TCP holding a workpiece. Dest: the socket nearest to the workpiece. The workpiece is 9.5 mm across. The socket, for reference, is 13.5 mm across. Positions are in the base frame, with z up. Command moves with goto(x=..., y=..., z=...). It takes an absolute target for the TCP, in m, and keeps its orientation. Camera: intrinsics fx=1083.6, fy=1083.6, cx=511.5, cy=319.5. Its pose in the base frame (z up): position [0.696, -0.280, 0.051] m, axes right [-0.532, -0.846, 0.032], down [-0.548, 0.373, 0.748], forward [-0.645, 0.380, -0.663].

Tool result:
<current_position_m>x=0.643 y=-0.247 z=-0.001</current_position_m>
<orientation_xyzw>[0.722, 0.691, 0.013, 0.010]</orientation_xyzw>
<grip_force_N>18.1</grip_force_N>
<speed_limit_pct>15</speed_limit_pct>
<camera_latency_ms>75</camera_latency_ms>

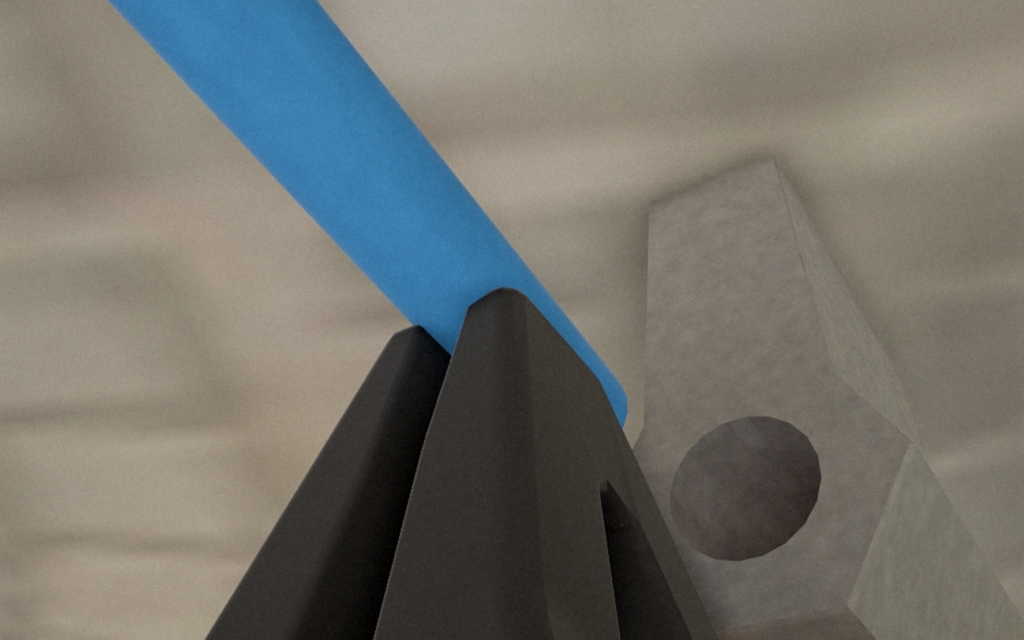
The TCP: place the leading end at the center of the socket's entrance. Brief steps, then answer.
Now at x=0.643 y=-0.247 z=-0.001
Move by x=-0.009 y=-0.010 z=0.005
x: 0.643 - 0.009 = 0.634
y: -0.247 - 0.010 = -0.257
z: -0.001 + 0.005 = 0.004
Answer: goto(x=0.634, y=-0.257, z=0.004)
